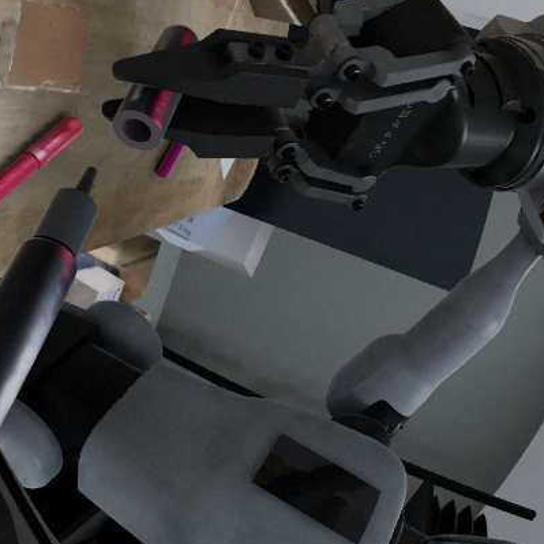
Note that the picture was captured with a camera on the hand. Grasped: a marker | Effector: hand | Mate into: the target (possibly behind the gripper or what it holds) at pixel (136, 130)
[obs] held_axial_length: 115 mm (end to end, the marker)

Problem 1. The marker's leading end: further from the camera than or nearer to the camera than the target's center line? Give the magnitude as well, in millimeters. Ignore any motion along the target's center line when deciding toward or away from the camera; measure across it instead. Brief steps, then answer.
Leading end at [92, 169], target at [136, 130]
Gap along the axis ≈ 20.5 mm
Pushed straight in, it lands at [120, 119]
Its miss has a component of 2.4 px nearer to the camera
Scale that way ≈ 2.35 px/mm
Offset = 2.4 / 2.35 = 1.0 mm
Final answer: 1.0 mm nearer
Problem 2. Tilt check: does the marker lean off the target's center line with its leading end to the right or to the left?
Left
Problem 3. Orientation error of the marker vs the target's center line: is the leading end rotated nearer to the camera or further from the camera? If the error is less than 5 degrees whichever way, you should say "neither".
neither
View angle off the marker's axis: 50 degrees
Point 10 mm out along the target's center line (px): [124, 154]
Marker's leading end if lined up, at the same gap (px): [109, 182]
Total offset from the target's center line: 5.7 mm
